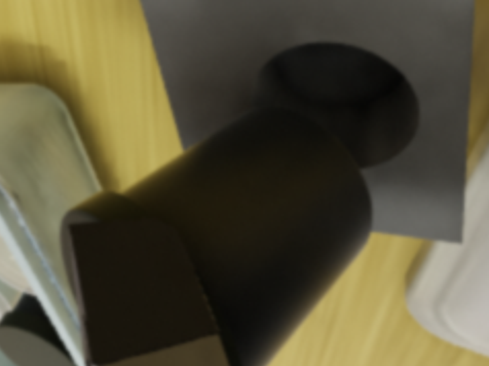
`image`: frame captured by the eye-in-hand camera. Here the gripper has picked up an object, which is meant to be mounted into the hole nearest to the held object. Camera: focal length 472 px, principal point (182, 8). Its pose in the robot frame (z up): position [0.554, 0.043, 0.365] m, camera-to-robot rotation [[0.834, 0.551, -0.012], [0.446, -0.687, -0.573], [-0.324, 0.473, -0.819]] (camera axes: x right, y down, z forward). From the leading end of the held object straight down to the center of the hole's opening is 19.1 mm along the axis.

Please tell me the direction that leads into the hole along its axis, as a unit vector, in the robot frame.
[0.00, 0.00, -1.00]
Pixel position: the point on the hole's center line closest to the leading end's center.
(326, 148)
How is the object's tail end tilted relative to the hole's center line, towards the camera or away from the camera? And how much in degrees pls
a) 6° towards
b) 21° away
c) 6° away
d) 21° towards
a
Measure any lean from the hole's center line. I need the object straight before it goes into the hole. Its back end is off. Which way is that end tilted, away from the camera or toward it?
Toward the camera.
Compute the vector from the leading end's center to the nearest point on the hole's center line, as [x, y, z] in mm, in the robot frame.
[-1.5, 18.1, 0.0]
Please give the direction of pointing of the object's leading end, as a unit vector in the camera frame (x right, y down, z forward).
[0.73, -0.27, 0.63]
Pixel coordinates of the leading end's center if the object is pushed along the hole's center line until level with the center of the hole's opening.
(303, 139)
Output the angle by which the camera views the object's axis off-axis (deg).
49
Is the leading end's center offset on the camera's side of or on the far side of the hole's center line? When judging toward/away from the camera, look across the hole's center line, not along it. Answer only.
Far side
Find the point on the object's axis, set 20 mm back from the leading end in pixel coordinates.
(261, 210)
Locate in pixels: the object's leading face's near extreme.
(309, 114)
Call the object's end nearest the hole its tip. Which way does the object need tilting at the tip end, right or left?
Left
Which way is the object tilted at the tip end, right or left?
Right
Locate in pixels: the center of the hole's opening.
(330, 110)
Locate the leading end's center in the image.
(297, 178)
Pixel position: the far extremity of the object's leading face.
(287, 234)
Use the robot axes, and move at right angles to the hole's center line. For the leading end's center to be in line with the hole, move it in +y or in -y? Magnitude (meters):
0.018 m +y
